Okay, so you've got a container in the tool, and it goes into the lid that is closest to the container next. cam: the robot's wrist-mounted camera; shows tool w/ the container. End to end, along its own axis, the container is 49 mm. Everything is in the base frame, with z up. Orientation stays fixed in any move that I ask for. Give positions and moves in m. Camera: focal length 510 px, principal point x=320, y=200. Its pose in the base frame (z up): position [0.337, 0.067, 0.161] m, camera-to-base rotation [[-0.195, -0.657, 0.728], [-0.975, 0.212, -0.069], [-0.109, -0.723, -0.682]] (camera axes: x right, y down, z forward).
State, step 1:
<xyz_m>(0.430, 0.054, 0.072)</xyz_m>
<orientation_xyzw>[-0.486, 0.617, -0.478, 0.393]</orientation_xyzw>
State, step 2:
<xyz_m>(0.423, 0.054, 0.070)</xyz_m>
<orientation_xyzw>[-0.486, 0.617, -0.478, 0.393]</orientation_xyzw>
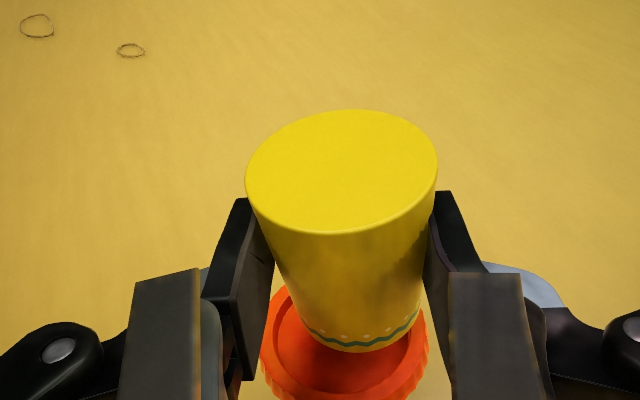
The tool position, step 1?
(0.430, 0.054, 0.072)
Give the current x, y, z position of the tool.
(0.423, 0.054, 0.070)
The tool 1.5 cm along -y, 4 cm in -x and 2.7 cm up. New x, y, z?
(0.383, 0.039, 0.097)
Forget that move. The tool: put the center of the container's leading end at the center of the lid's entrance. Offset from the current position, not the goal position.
(-0.003, 0.006, -0.008)
